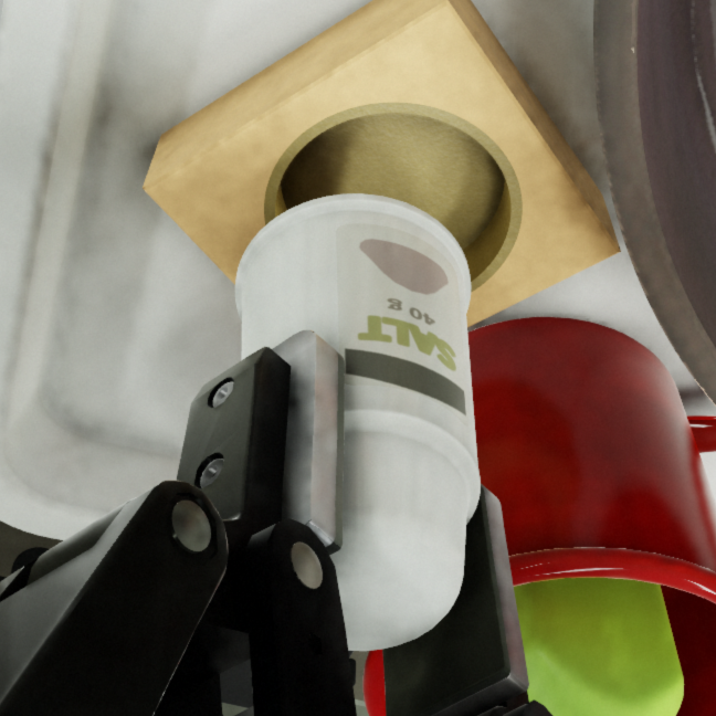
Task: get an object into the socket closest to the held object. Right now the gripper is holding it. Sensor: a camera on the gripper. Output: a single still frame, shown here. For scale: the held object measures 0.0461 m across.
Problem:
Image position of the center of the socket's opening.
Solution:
(392, 215)
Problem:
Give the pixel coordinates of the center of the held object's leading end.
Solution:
(353, 288)
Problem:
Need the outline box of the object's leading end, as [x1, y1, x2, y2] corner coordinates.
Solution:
[236, 191, 469, 373]
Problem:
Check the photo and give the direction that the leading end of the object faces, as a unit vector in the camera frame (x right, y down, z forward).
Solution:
[-0.03, -0.55, 0.84]
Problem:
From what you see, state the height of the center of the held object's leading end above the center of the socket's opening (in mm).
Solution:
21 mm
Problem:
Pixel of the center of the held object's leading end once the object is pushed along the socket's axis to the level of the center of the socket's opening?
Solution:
(355, 225)
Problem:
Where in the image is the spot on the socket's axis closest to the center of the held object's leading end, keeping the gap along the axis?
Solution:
(394, 278)
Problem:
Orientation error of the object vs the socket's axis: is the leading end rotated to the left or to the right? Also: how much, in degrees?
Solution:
Left, 2.5°
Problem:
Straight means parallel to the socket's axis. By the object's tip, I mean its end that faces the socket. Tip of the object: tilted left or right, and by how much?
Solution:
Left by 2.5°
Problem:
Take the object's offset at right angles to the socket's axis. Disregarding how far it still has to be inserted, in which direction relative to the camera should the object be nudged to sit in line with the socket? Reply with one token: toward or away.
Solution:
toward
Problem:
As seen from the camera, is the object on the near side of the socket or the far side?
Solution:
far
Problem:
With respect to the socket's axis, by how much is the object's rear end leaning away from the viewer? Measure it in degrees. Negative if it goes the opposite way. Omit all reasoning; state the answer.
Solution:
0.5
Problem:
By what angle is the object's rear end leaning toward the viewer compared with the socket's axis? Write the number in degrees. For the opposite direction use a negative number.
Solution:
-0.5
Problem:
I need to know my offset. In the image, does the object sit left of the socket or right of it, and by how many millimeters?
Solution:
Left of it, 8 mm
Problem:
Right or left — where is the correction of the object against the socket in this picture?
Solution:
Right
